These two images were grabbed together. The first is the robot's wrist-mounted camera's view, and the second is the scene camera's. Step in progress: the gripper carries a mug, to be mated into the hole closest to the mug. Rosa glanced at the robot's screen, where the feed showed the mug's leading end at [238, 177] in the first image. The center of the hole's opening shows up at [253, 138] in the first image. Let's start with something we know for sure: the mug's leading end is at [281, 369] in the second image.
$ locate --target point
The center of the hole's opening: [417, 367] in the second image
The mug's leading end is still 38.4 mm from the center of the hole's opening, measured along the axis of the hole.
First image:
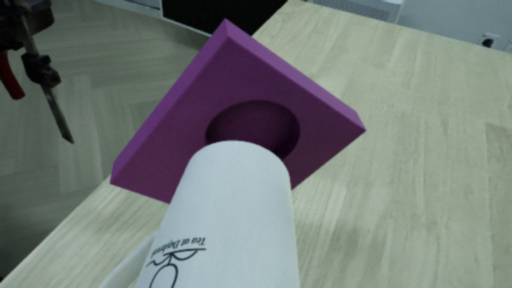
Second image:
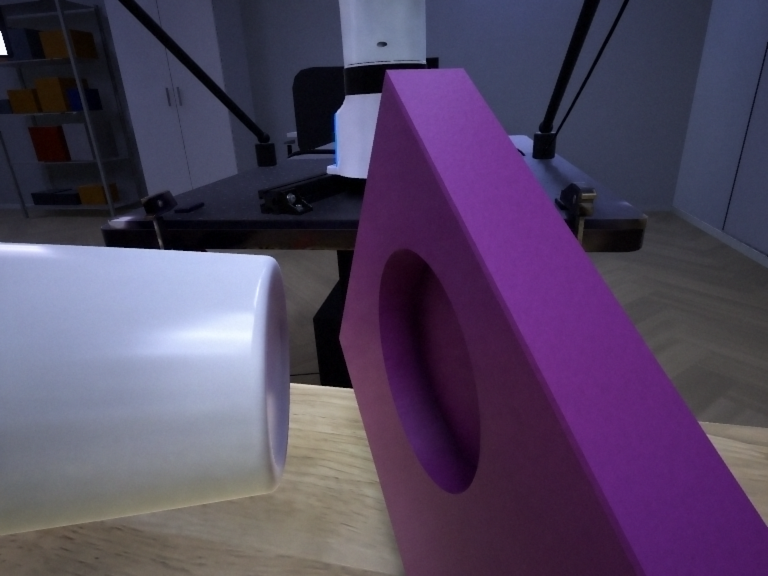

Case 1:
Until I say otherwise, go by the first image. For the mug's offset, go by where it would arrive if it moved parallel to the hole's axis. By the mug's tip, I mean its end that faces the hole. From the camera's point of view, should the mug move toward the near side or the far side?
Toward the far side.
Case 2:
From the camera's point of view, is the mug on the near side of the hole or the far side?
The near side.
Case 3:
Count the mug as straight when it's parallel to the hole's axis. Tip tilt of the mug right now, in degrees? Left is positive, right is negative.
-12.8°
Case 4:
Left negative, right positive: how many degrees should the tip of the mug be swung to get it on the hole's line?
-12.8°
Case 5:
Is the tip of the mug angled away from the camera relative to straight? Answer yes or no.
yes
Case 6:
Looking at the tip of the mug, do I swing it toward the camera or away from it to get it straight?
Toward
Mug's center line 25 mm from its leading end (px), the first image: [233, 207]
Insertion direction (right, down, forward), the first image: [-0.14, -0.69, 0.71]
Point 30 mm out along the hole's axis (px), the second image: [319, 390]
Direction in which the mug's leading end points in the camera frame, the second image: [0.99, -0.03, 0.10]
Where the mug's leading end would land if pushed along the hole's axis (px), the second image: [400, 344]
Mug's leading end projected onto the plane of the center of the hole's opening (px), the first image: [233, 138]
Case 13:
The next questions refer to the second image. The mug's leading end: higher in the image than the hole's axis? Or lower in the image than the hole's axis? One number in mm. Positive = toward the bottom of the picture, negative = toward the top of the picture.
-8
